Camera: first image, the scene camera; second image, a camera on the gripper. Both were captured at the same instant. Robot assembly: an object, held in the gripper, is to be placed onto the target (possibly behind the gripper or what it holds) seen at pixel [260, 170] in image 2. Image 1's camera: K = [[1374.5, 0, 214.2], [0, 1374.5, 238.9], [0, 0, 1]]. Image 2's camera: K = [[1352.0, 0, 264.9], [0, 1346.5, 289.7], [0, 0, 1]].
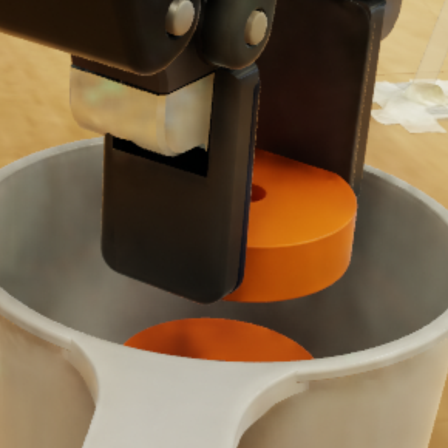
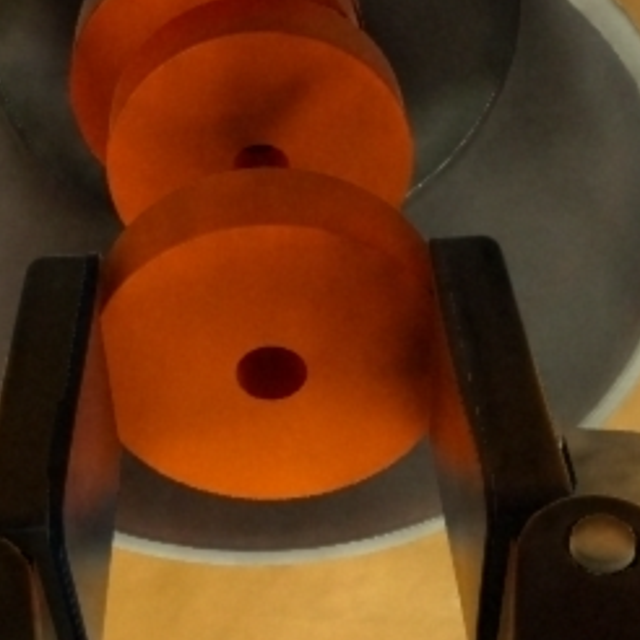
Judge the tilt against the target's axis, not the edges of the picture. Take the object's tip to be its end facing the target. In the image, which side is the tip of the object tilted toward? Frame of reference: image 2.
Right
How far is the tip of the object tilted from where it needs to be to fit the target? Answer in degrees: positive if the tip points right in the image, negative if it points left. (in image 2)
+2°
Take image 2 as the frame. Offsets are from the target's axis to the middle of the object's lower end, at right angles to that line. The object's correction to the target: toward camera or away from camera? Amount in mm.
Toward camera, 2 mm.
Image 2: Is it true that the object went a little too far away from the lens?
Yes
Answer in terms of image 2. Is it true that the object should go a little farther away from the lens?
No
